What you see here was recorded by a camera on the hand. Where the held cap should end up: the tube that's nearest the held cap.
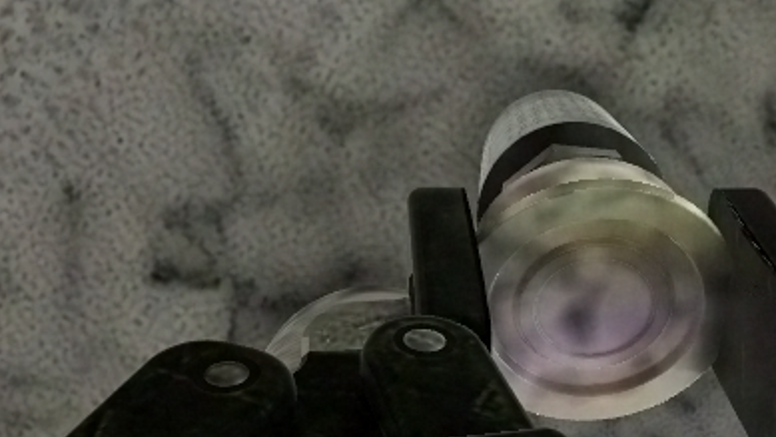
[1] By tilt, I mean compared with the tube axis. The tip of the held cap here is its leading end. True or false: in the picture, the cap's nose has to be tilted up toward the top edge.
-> False
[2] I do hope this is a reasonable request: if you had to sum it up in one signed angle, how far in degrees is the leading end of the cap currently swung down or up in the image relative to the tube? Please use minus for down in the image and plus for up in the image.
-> +24°
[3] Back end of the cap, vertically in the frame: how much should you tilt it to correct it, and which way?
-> 24°, up
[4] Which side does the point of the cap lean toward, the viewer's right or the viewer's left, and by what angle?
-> The viewer's left, 4°
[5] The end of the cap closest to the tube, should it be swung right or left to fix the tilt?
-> It should be swung right.
